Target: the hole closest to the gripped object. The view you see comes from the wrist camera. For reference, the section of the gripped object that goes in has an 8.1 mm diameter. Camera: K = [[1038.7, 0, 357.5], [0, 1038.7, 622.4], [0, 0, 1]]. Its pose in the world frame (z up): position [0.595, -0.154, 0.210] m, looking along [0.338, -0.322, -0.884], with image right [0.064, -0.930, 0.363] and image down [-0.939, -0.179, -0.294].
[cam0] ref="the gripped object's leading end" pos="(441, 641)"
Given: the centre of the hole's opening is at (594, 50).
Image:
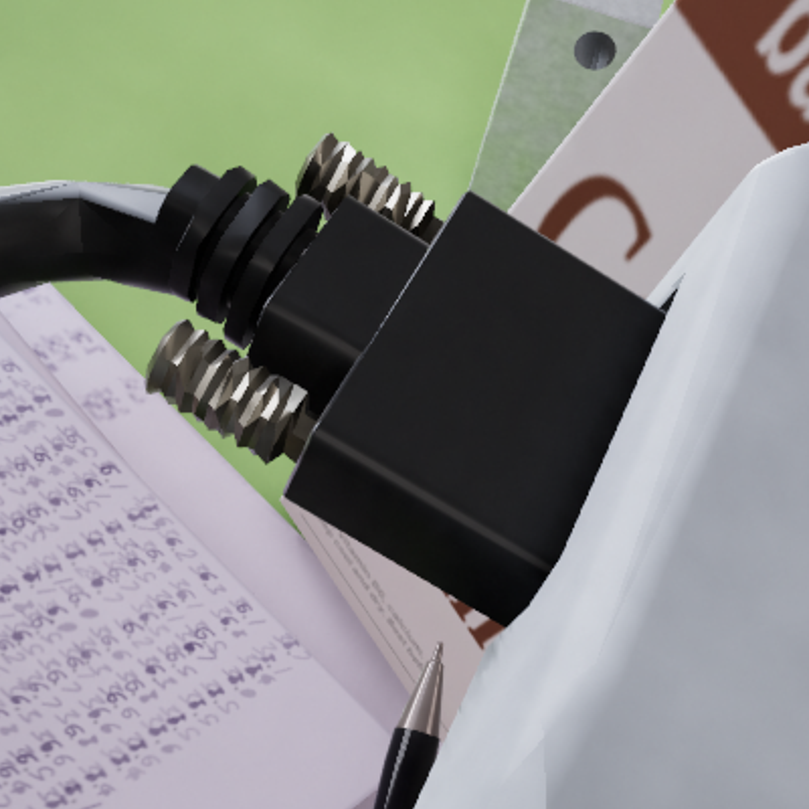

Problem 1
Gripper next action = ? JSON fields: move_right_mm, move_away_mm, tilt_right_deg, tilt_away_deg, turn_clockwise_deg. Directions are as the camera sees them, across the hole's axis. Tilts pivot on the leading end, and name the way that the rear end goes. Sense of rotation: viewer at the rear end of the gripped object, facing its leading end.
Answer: {"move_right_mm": 1.6, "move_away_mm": -1.8, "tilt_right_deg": 1, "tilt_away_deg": -11, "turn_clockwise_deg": 0}
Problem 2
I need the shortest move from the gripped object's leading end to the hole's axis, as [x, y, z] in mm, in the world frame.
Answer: [-0.2, -0.9, 2.2]
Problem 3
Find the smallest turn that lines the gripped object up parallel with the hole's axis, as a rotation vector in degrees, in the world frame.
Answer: [2, 10, -3]
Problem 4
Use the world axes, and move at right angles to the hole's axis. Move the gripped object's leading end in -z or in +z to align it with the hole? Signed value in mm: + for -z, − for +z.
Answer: -2.2
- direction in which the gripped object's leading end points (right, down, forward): [0.26, -0.94, 0.21]
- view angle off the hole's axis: 36 degrees
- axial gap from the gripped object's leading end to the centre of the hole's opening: 145.8 mm
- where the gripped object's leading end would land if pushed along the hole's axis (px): (585, 56)
